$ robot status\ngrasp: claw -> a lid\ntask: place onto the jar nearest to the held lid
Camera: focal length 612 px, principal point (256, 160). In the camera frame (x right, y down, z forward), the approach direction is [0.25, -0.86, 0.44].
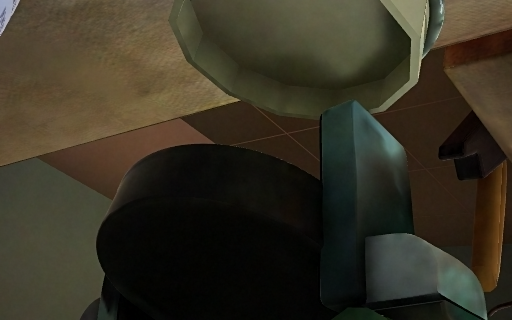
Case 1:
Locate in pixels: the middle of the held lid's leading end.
(238, 234)
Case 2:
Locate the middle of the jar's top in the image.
(290, 51)
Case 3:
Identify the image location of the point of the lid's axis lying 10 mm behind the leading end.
(225, 277)
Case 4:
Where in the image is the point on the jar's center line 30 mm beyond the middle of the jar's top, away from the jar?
(246, 207)
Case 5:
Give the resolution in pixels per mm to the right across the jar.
5.8
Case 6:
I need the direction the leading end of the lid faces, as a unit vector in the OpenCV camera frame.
[0.23, -0.71, 0.67]
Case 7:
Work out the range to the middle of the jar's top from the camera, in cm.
10.7 cm
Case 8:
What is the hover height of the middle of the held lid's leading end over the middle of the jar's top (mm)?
24.7 mm
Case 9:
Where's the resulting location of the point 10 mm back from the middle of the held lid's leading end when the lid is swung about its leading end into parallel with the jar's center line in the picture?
(224, 283)
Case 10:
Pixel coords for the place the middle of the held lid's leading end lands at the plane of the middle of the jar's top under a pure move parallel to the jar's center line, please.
(268, 129)
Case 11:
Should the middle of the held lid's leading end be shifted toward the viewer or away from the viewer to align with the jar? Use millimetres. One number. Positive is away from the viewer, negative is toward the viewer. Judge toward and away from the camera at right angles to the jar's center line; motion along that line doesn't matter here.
-28.8
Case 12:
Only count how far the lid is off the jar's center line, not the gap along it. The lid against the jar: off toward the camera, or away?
away
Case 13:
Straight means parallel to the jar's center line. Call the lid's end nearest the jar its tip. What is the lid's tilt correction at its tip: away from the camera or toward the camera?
The tip needs 16.0° toward the camera.
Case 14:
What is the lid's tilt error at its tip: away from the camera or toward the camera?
The tip is off by 16.0° away from the camera.
